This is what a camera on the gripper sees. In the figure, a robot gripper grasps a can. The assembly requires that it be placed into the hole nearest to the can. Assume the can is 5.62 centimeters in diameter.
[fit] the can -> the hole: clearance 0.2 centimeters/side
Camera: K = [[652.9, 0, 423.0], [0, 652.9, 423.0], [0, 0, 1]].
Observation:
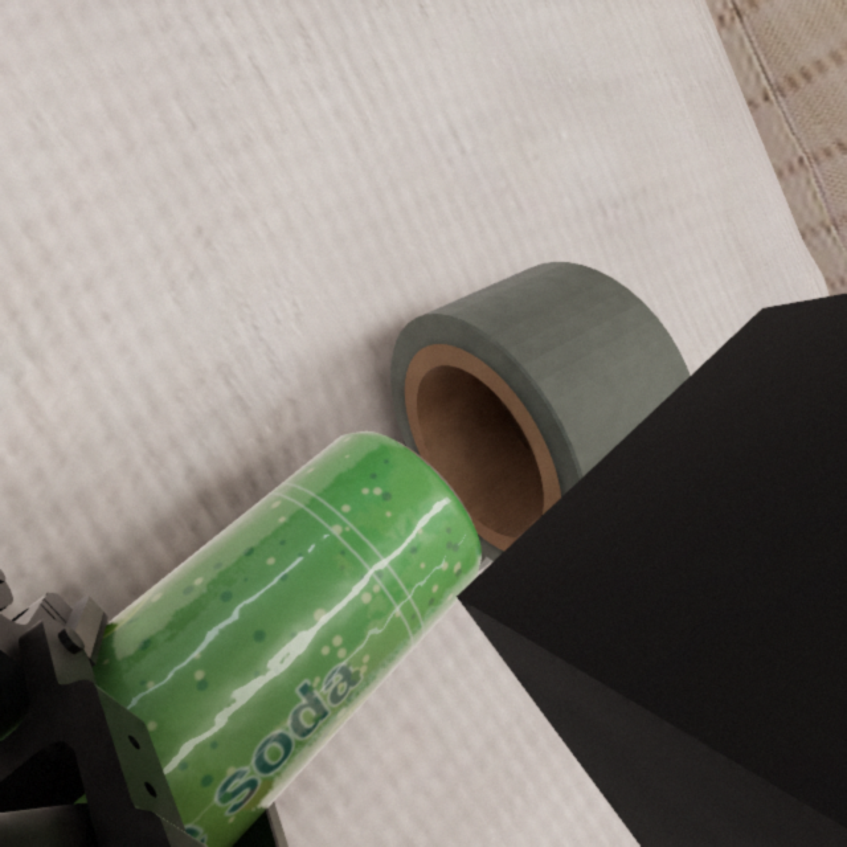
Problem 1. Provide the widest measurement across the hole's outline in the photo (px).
191
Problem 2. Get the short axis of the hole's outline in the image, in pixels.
94
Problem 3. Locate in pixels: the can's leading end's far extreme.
(390, 514)
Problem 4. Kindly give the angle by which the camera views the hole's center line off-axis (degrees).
60.8
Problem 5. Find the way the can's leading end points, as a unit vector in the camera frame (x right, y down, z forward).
[0.67, -0.58, 0.47]
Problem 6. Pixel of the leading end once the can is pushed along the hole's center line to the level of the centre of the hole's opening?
(486, 457)
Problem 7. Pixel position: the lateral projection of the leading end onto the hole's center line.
(405, 493)
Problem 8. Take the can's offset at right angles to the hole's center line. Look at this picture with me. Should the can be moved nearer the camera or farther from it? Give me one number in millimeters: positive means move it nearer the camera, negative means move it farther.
-5.5 mm
